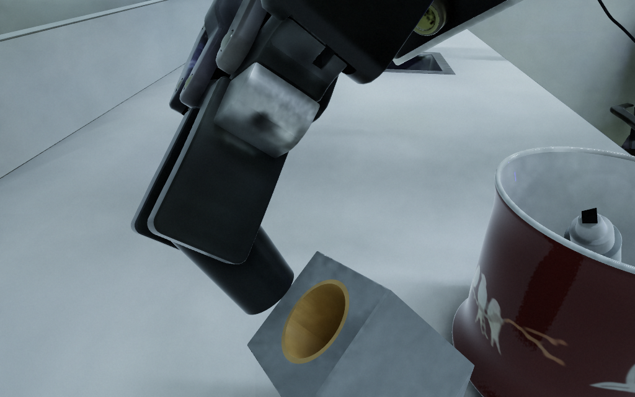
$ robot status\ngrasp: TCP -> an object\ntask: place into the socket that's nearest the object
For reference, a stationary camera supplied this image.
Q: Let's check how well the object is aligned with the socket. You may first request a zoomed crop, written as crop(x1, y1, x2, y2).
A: crop(170, 197, 370, 397)
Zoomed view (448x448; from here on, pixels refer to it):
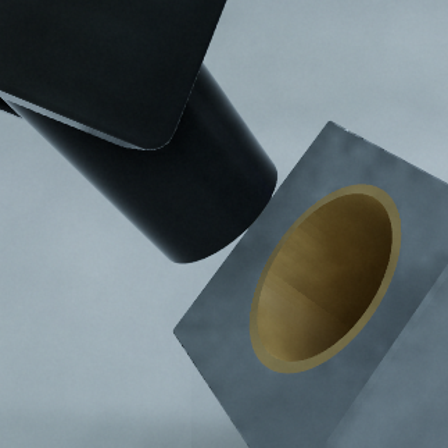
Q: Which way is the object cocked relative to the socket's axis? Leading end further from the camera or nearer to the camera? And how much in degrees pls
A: Nearer, 2°
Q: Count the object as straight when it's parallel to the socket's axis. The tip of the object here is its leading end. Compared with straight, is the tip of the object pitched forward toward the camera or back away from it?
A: The tip is pitched forward toward the camera.
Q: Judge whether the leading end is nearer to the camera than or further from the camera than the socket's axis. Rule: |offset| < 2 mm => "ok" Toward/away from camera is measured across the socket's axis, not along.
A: Further
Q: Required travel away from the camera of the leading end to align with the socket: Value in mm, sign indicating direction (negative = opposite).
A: -4.5
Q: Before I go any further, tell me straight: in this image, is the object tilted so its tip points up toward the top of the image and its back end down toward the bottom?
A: No
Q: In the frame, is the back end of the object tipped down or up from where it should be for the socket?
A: up
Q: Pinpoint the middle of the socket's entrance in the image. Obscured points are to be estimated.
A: (322, 273)
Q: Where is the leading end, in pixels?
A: (223, 211)
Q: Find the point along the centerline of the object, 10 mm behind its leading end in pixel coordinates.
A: (173, 153)
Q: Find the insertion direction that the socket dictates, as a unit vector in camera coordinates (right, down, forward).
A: [0.66, 0.62, 0.43]
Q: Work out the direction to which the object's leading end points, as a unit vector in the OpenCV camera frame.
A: [0.55, 0.76, 0.35]
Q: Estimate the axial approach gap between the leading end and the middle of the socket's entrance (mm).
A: 14.1 mm
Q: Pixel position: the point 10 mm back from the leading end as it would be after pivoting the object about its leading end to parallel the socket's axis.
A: (162, 167)
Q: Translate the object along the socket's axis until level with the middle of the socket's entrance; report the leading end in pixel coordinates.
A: (300, 268)
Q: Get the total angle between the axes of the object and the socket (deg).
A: 12°
